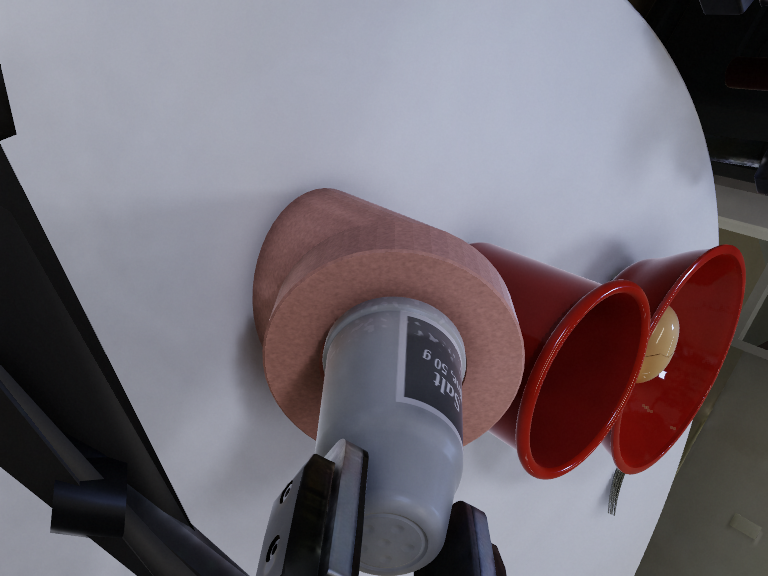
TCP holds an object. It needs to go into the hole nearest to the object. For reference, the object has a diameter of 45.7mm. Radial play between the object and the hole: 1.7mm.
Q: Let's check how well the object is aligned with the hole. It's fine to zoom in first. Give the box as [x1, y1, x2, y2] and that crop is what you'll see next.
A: [170, 116, 630, 576]
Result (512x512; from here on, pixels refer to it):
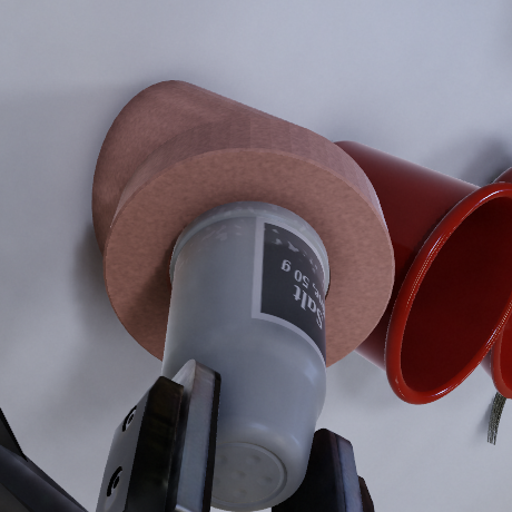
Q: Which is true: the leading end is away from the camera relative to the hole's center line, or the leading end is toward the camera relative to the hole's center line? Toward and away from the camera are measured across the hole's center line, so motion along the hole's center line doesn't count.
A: toward
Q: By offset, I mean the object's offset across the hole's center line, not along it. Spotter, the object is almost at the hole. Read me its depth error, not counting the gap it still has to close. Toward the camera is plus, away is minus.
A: +6 mm
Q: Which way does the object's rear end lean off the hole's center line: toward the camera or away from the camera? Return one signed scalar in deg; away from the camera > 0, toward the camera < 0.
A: 0.2
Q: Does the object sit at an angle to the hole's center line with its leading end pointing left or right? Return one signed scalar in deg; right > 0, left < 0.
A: 1.4
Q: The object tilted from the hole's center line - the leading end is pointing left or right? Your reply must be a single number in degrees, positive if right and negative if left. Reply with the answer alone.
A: 1.4
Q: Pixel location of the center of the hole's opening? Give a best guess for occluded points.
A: [248, 279]
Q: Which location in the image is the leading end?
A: [249, 266]
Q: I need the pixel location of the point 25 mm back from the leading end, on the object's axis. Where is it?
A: [246, 322]
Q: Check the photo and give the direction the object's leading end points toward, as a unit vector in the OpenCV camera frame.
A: [0.05, -0.49, 0.87]
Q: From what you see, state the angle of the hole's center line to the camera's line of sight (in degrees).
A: 36.6 degrees
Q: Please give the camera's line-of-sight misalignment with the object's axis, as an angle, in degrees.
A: 35.7 degrees
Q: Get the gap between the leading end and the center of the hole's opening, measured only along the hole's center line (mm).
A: 2 mm
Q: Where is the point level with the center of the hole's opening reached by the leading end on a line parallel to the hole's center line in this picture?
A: [249, 263]
